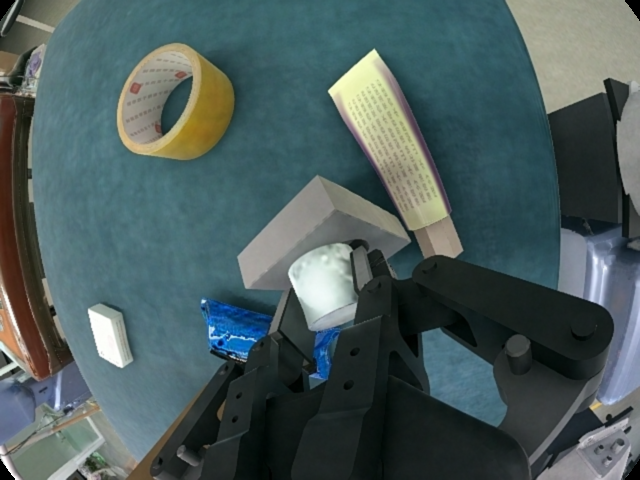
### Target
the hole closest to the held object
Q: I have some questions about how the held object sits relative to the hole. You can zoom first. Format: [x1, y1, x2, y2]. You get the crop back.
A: [220, 200, 380, 360]
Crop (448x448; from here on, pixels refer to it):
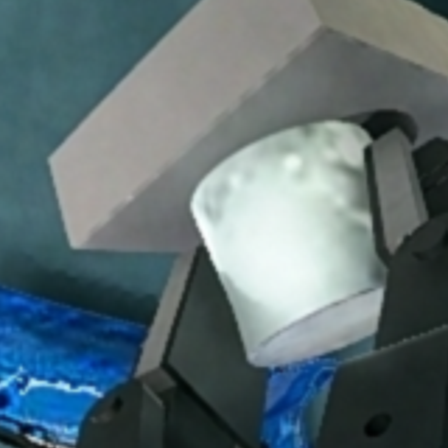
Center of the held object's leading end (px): (282, 176)
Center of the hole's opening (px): (331, 166)
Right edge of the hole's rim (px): (418, 127)
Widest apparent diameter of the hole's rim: 192 px
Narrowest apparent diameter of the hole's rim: 75 px
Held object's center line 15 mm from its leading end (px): (313, 249)
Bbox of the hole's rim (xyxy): [241, 109, 418, 214]
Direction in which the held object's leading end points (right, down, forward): [-0.36, -0.80, 0.48]

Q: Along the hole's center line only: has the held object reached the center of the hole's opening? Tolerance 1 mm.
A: Yes
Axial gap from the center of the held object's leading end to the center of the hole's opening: 0.3 mm
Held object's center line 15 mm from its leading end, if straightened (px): (313, 249)
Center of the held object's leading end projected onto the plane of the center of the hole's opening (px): (281, 175)

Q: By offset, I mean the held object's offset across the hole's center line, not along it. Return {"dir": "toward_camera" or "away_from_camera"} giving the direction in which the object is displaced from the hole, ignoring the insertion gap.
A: {"dir": "toward_camera"}

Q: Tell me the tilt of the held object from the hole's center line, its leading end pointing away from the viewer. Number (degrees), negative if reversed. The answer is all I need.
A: +1

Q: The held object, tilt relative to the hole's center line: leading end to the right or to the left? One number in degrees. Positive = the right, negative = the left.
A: 0

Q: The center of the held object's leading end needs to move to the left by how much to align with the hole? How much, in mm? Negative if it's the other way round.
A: -9.1

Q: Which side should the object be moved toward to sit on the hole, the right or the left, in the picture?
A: right
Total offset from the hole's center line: 10.8 mm
